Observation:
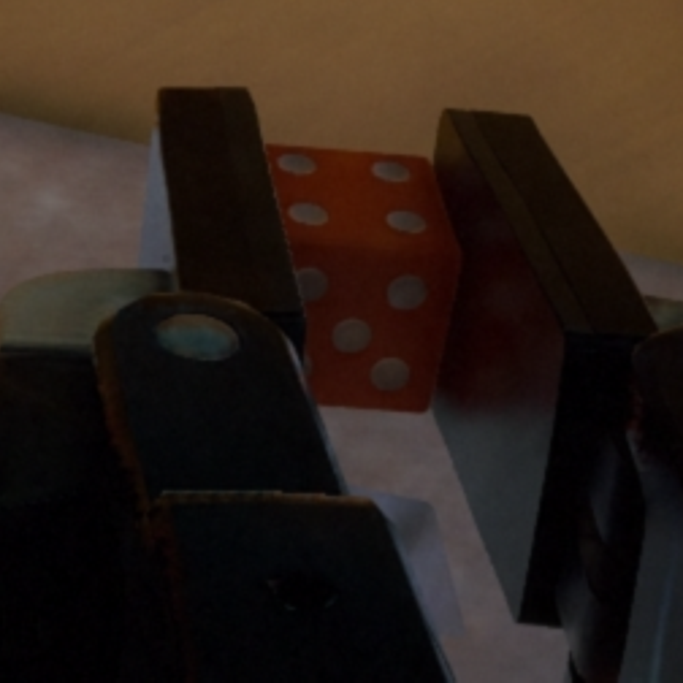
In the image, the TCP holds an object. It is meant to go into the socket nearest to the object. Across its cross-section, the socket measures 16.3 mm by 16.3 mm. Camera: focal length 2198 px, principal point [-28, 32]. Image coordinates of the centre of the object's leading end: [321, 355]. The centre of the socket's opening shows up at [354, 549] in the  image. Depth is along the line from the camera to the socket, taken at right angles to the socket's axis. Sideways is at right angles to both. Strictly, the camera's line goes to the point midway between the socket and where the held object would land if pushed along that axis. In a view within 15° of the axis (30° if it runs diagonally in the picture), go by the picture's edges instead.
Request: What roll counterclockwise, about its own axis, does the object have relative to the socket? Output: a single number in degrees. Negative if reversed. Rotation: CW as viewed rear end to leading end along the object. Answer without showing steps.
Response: 0

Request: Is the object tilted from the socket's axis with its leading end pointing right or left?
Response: right

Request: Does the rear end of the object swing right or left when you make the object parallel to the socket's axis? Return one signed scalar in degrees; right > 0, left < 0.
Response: 9

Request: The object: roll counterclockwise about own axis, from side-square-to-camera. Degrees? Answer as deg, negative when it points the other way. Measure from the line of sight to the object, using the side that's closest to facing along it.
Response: 13

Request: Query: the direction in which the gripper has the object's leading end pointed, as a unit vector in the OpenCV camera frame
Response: [-0.08, 0.89, 0.45]

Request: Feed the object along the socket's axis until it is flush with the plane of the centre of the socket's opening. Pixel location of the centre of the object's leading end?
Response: [256, 515]

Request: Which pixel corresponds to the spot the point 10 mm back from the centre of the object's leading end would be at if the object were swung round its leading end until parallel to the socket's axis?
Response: [362, 251]
